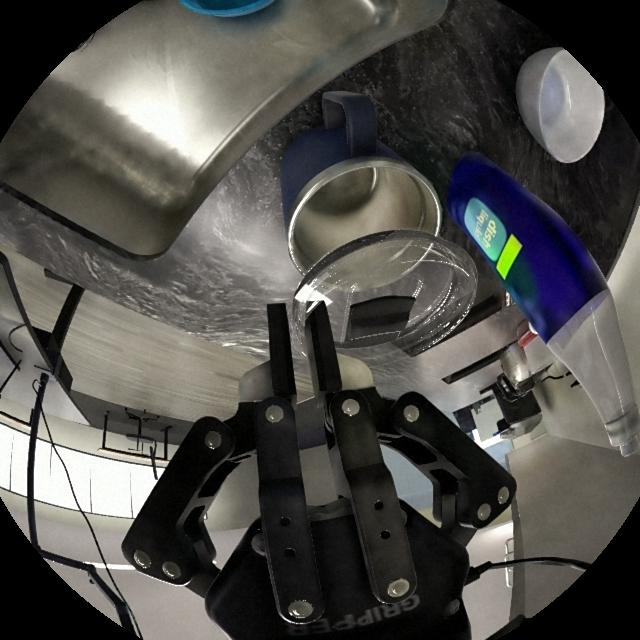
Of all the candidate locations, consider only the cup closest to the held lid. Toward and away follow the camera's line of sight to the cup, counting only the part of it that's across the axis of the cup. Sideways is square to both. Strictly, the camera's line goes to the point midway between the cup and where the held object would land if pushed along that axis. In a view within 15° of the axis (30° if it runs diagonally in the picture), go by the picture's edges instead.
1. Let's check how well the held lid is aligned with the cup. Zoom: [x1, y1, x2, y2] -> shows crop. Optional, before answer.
[230, 110, 500, 380]
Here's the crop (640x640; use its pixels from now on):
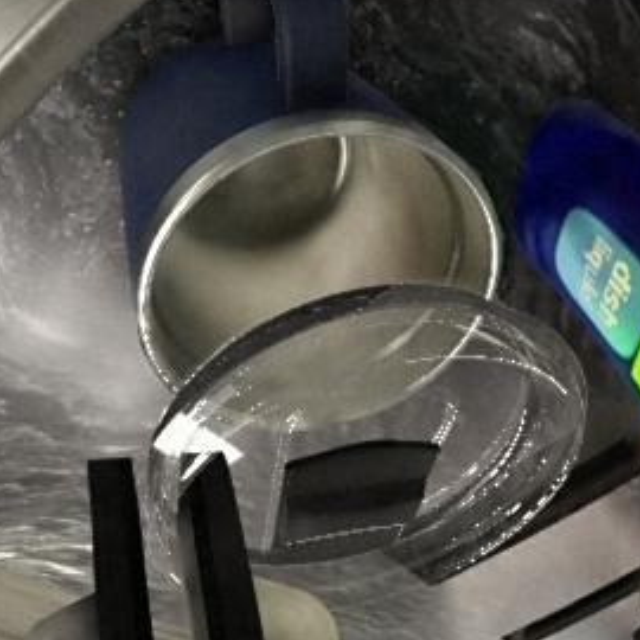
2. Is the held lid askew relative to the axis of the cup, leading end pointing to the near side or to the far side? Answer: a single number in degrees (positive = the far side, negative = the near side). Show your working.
If it were straight, the held lid would be seen about 54° from end-on
It's seen about 55° from end-on
Its tail end leans 55 - 54 = 1° to the far side, so its leading end points to the near side
So: -1
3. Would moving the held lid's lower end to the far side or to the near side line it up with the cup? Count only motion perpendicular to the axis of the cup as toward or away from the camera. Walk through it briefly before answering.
Leading end at (351, 439), cup at (331, 305)
Gap along the axis ≈ 33.7 mm
Pushed straight in, it lands at (307, 332)
Its miss has a component of 14.8 px to the far side
Scale that way ≈ 3.18 px/mm
Offset = 14.8 / 3.18 = 4.7 mm
So: near side
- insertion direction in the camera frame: [-0.16, -0.81, 0.57]
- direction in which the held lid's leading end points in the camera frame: [-0.17, -0.82, 0.55]
